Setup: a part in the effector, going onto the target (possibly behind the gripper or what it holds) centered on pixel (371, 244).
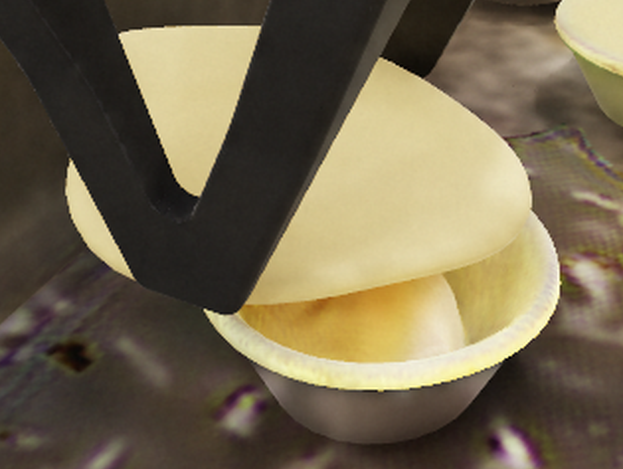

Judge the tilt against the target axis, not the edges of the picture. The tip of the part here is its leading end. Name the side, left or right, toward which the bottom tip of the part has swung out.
left
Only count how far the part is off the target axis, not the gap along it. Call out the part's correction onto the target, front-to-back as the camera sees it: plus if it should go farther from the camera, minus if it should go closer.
-11 mm
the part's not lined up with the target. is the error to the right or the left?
to the left
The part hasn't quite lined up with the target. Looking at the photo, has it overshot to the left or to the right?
It has overshot to the left.
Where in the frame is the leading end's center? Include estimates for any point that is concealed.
(295, 174)
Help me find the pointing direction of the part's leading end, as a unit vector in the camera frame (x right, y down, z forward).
[-0.05, 0.90, 0.43]
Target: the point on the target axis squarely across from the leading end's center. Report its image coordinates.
(372, 216)
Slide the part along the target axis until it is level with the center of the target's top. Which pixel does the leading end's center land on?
(295, 200)
